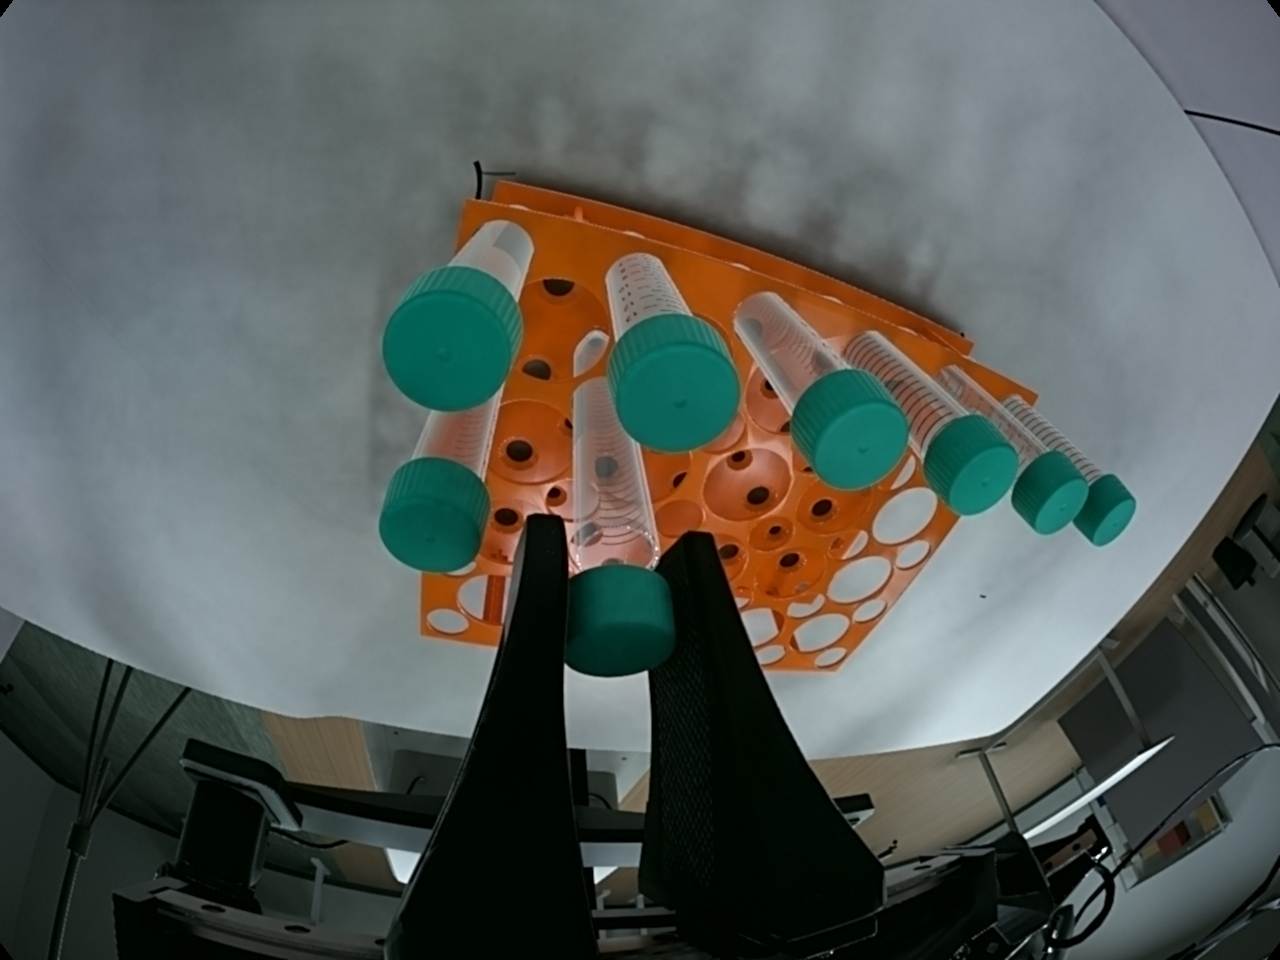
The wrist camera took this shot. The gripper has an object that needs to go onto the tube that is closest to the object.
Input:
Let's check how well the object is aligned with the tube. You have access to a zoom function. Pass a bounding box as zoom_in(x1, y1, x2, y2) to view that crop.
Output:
zoom_in(510, 450, 730, 670)
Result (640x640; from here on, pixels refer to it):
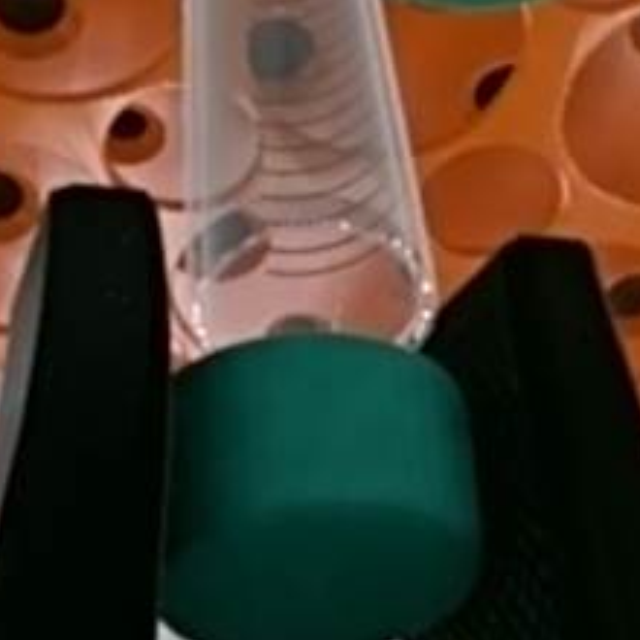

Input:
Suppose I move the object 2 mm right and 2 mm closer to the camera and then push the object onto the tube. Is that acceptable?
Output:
Not yet. Tilt the object's back end 6° closer to the camera, pivoting on its leading end. Then make that move, and slide it straight on.
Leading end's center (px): (296, 435)
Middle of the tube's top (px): (313, 311)
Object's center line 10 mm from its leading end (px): (313, 572)
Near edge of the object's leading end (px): (285, 329)
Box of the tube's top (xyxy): [187, 217, 436, 394]
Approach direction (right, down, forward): [-0.10, -0.60, 0.79]
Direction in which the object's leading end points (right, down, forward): [-0.13, -0.67, 0.73]
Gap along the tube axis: 9 mm
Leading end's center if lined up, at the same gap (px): (323, 415)
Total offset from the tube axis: 2 mm
